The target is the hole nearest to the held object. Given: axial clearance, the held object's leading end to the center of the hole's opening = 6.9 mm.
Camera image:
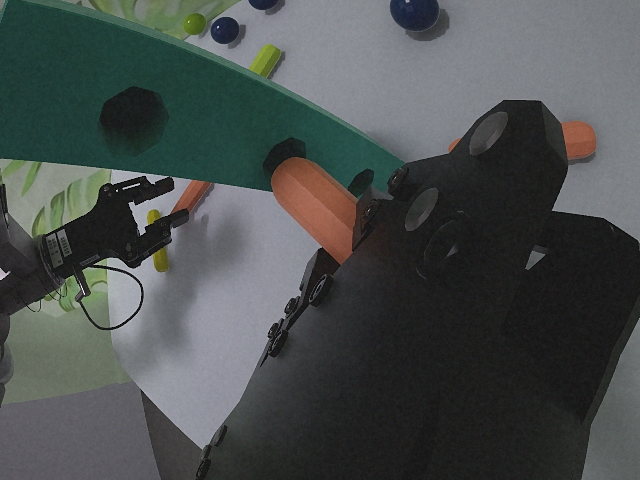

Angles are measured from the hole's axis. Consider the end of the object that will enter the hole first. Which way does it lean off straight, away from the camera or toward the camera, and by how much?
Toward the camera, 11°

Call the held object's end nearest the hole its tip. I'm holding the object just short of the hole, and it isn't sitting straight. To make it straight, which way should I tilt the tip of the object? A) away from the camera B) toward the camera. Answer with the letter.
A

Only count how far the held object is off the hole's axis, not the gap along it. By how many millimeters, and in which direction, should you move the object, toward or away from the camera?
3.7 mm away from the camera

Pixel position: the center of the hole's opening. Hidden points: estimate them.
[285, 160]

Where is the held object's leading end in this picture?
[284, 171]

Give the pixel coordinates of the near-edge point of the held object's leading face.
[277, 164]

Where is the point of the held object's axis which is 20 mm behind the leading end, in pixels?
[322, 206]

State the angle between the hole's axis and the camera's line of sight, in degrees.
49

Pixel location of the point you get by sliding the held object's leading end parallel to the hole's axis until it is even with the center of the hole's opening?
[275, 162]

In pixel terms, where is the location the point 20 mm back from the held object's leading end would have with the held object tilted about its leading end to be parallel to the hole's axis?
[317, 203]
